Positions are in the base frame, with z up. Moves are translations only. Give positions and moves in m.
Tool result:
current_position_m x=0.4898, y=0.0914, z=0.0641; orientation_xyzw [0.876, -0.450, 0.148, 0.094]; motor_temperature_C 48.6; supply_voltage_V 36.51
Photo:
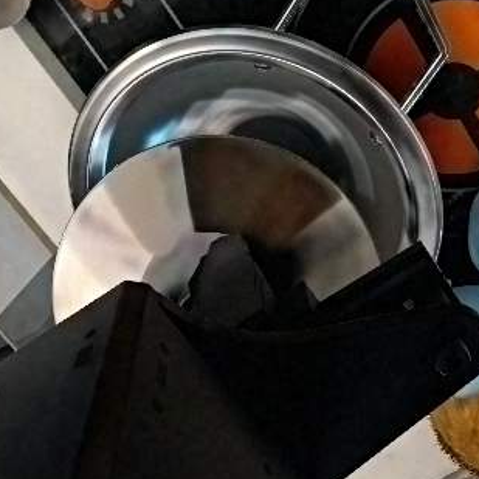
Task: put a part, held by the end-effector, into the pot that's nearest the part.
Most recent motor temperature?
48.6 C
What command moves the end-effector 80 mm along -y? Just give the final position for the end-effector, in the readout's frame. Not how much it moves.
x=0.4898, y=0.0114, z=0.0641
